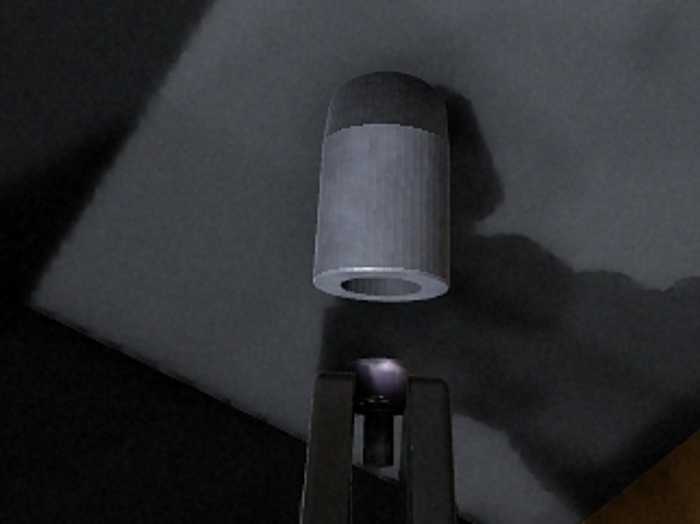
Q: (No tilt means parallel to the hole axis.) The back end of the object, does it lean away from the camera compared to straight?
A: No
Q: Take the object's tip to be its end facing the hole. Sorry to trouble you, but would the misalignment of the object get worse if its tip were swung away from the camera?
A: Yes
